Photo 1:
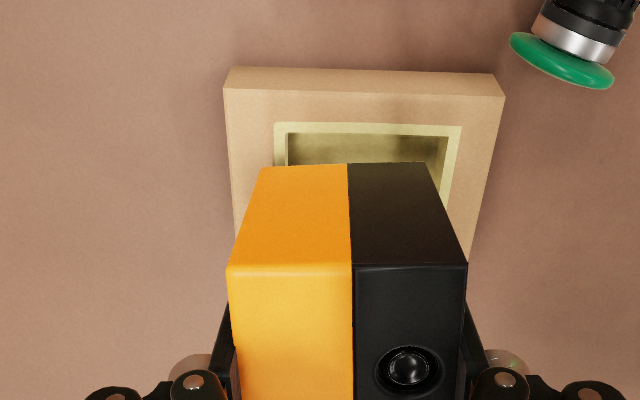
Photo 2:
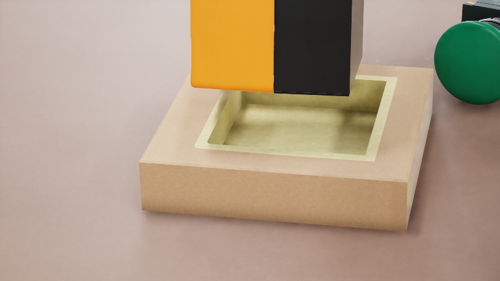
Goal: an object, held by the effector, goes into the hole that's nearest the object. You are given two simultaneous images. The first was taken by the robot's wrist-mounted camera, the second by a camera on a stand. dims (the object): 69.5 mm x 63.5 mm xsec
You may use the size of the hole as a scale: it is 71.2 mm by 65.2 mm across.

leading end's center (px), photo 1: (344, 241)
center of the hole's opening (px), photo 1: (361, 205)
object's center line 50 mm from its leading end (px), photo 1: (345, 312)
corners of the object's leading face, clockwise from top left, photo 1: (261, 163), (425, 160), (418, 310), (272, 312)
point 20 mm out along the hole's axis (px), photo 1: (362, 235)
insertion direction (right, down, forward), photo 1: [0.02, -0.58, 0.82]
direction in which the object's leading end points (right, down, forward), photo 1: [0.03, -0.40, 0.91]
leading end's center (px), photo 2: (280, 74)
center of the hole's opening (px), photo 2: (299, 111)
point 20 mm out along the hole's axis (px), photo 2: (299, 68)
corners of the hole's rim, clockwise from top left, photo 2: (241, 71), (386, 80), (365, 155), (205, 144)
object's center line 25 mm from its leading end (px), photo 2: (281, 15)
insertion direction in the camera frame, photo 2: [0.03, 0.89, 0.46]
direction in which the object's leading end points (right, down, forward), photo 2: [-0.01, 0.96, 0.27]
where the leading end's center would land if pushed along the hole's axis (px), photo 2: (281, 114)
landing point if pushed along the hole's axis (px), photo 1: (343, 213)
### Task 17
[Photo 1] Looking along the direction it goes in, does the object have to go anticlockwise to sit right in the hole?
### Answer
No
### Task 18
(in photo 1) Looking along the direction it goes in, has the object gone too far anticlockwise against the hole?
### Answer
Yes
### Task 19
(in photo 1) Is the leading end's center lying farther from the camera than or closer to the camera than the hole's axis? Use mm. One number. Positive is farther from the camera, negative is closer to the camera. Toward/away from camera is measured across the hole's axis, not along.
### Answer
3.9
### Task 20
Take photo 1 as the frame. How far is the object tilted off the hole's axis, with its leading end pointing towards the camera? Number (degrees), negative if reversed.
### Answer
-11.5
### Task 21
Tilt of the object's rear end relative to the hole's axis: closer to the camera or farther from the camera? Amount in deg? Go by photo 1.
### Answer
closer, 11.5°
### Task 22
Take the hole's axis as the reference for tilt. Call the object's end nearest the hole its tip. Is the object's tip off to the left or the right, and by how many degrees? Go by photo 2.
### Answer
The left, 1.7°
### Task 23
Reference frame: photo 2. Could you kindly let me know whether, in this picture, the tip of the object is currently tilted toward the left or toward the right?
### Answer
The tip is tilted toward the left.
